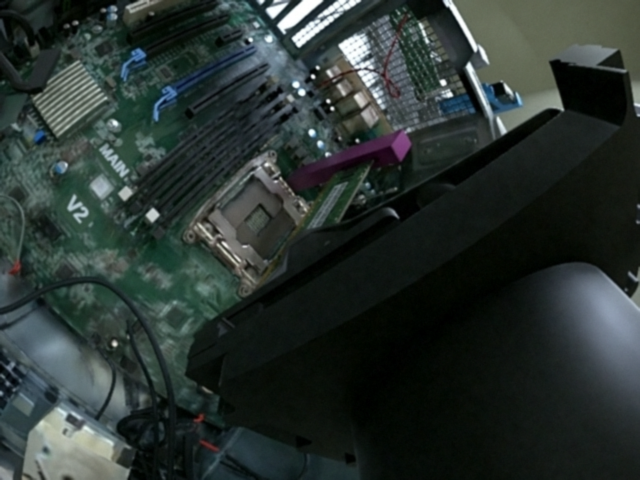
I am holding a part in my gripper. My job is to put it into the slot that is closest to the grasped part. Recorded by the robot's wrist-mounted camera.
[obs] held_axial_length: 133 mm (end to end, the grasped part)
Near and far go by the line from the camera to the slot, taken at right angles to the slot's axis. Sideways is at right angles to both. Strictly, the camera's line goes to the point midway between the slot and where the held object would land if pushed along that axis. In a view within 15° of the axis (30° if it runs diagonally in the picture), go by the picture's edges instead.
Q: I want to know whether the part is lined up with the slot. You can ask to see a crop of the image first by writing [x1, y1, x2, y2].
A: [270, 120, 390, 240]
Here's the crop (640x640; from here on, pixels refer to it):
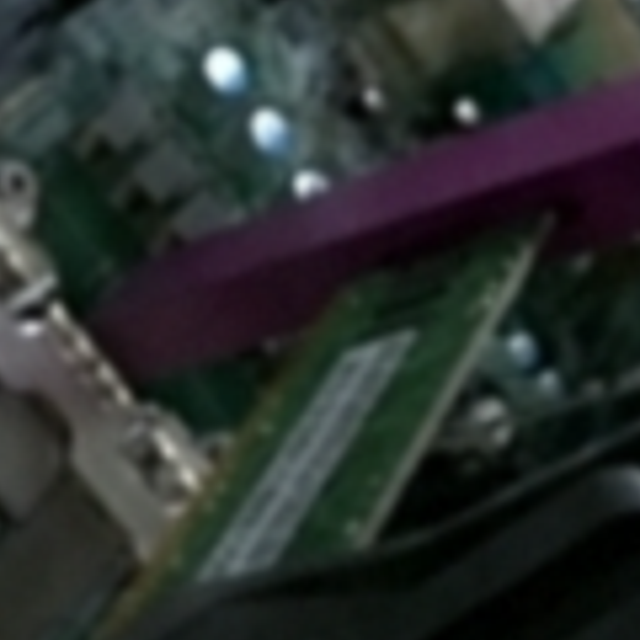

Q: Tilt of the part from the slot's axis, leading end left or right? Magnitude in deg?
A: 4 degrees left

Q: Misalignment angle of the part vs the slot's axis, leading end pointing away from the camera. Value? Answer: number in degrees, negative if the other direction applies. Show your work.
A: Leading end at (443, 254)
50 mm back along its center line: (255, 545)
If it were straight, that would be at (210, 550)
The difference has a component of 28.0 px closer to the camera
At about 5.36 px/mm, that's 28.0 / 5.36 = 5.2 mm
Its rear end leans asin(5.2 / 50) = 6° that way, so its leading end points farther from the camera
Answer: 6
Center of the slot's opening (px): (472, 238)
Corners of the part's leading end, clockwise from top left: (340, 287), (549, 208), (556, 218), (347, 296)
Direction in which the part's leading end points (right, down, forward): [0.43, -0.71, 0.56]
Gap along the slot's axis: 4.8 mm
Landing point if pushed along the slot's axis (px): (461, 231)
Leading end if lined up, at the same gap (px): (454, 261)
